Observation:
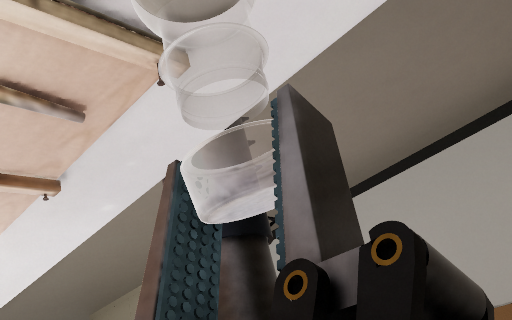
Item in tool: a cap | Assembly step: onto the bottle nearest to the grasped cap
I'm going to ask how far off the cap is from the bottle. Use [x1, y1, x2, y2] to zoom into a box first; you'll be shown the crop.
[100, 50, 350, 300]
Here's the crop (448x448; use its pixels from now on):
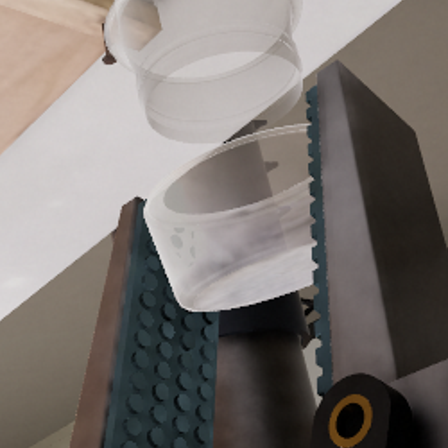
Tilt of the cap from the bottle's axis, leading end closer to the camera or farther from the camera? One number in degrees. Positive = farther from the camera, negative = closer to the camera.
-7
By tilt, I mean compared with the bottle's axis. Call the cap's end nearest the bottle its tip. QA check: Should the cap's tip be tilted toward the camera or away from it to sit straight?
The tip should be tilted 7° away from the camera.
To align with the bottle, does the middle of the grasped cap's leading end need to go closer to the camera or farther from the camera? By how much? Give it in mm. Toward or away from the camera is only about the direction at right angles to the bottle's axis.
0 mm
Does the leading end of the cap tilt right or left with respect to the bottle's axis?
Left
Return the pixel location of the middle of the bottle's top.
(222, 88)
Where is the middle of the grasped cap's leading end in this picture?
(250, 176)
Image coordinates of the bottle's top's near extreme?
(209, 39)
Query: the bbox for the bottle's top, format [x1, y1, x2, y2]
[140, 35, 302, 133]
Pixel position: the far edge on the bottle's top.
(233, 129)
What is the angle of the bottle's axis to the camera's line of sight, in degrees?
57
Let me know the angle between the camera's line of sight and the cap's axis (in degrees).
71
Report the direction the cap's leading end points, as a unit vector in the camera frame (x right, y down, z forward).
[-0.32, -0.90, 0.29]
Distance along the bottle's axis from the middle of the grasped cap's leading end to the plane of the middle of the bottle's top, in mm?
21 mm
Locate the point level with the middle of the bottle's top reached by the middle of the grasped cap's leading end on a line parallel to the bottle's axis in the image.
(226, 86)
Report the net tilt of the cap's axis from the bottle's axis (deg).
9
